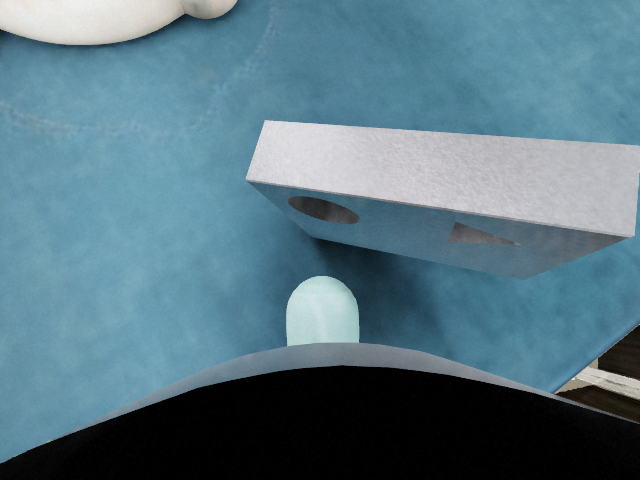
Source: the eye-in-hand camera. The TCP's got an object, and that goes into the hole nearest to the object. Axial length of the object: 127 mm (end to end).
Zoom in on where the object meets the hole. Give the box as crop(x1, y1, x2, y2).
crop(230, 150, 460, 380)
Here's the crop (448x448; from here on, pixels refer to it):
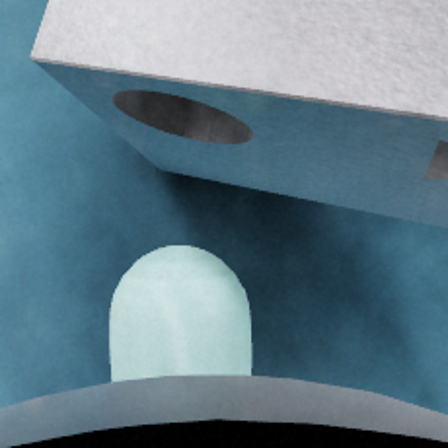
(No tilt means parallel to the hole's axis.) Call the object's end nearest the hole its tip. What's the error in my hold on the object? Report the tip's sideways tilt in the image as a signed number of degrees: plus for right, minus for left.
-16°
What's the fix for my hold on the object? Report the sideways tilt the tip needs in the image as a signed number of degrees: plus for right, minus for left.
16°
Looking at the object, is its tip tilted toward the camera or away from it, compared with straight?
toward
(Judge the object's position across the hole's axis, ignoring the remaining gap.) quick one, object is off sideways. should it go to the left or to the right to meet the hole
to the left
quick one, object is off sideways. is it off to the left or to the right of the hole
to the right
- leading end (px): (178, 245)
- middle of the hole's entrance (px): (182, 119)
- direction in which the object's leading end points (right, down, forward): [-0.02, -1.00, 0.08]
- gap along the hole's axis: 28.7 mm
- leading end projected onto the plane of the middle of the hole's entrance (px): (209, 129)
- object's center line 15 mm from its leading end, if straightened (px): (161, 309)
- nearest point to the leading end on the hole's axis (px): (149, 236)
